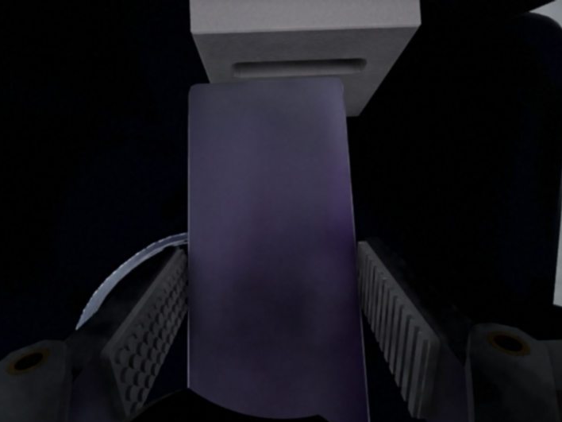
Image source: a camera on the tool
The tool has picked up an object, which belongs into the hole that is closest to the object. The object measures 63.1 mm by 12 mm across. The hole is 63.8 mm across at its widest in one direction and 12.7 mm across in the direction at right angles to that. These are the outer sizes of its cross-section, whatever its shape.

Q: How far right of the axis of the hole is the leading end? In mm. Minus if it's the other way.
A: -14.7
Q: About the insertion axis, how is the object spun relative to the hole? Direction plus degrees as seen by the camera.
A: CCW 2°
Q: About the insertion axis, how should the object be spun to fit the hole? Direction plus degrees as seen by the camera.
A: CW 2°
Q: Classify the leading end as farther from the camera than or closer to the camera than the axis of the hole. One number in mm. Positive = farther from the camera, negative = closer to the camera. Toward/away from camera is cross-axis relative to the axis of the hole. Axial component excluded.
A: -17.2
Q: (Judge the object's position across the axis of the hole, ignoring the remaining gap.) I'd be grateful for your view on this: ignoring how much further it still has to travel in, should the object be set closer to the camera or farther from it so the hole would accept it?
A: farther
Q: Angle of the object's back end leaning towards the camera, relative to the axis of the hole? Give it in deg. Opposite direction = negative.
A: 6
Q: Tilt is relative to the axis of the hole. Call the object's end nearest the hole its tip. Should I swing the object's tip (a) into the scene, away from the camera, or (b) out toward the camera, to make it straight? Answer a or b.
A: b
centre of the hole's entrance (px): (298, 68)
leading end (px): (265, 84)
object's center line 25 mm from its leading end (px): (267, 141)
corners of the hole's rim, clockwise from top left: (228, 62), (369, 57), (361, 73), (232, 78)
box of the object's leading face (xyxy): [193, 73, 339, 94]
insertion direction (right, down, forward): [-0.05, -1.00, 0.05]
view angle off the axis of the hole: 60 deg
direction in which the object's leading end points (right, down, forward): [-0.04, -0.99, 0.15]
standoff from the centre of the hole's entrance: 16.0 mm
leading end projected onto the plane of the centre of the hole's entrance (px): (264, 47)
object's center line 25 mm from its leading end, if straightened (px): (268, 144)
